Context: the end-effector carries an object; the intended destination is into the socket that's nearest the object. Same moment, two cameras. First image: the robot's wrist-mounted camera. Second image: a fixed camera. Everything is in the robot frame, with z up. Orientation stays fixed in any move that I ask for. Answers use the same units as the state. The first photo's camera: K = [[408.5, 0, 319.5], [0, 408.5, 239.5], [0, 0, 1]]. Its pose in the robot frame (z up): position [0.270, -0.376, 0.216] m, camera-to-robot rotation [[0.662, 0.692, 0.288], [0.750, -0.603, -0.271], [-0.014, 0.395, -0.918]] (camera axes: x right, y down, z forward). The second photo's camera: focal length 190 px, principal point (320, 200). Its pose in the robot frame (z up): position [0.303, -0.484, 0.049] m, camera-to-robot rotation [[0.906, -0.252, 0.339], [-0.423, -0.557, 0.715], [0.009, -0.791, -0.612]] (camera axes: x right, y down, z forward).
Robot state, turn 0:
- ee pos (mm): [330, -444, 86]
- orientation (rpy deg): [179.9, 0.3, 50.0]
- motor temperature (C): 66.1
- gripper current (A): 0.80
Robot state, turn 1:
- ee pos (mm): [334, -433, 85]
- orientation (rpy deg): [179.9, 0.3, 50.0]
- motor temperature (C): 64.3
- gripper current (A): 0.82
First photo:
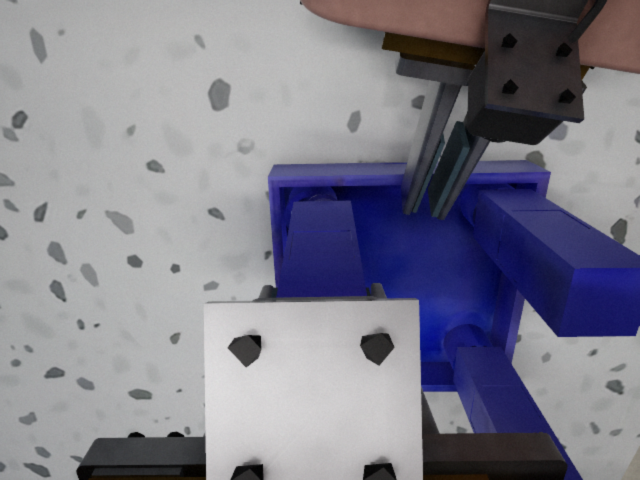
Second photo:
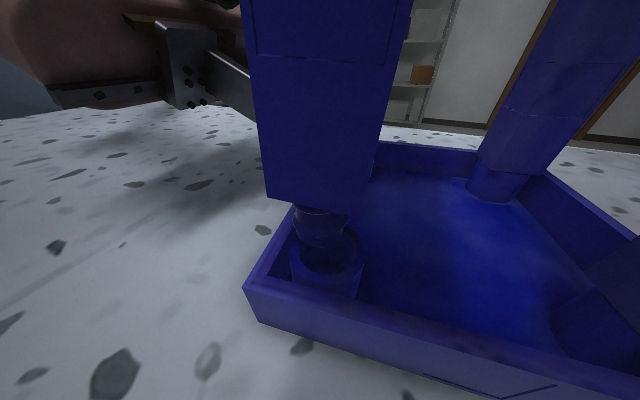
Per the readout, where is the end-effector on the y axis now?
-433 mm
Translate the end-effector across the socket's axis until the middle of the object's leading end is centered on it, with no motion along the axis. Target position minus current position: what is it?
[0, -9, 0]
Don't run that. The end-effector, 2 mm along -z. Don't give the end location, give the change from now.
[0, 0, -2]
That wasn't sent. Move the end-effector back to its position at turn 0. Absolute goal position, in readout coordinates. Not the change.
[330, -444, 86]
